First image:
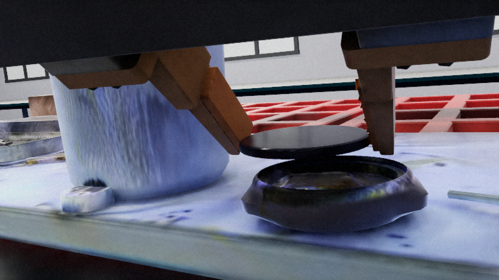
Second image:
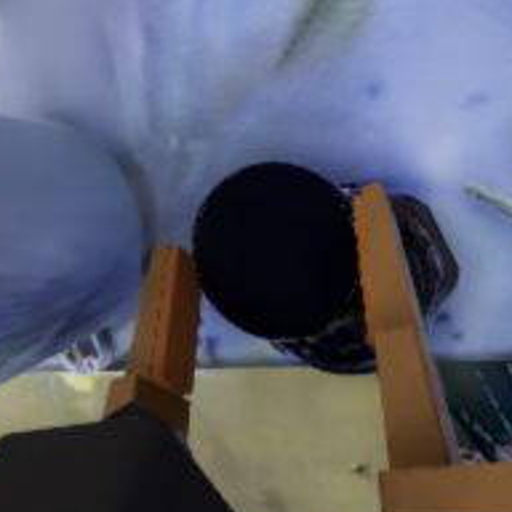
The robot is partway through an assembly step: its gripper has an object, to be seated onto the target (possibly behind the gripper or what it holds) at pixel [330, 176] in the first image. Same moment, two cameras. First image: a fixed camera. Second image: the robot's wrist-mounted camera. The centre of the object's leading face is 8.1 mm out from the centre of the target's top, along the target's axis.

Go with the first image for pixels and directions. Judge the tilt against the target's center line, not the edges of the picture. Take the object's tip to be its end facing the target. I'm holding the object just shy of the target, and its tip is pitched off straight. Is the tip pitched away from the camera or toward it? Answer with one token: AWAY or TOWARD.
AWAY

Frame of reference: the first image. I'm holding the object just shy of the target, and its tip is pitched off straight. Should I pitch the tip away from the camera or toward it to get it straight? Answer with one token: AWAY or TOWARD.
TOWARD

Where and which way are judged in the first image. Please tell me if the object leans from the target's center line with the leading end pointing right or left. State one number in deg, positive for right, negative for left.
0.0

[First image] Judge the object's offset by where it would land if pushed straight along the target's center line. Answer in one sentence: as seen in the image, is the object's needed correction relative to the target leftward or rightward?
Its needed correction is rightward.

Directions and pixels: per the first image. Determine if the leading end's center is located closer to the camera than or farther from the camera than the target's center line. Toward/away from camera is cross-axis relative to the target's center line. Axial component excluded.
farther

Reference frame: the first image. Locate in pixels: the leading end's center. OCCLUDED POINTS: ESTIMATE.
(304, 144)

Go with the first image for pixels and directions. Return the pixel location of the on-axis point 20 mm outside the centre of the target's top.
(326, 112)

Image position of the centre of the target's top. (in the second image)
(340, 284)

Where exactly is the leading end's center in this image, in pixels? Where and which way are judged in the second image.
(276, 252)

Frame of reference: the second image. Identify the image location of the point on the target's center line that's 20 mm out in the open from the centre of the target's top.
(321, 305)

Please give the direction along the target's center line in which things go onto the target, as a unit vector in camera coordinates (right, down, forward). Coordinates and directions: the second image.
[0.34, -0.18, 0.92]

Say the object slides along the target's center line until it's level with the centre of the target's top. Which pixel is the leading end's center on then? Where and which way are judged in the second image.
(286, 247)

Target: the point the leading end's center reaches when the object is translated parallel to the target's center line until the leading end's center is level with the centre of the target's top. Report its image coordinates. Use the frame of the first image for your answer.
(305, 167)
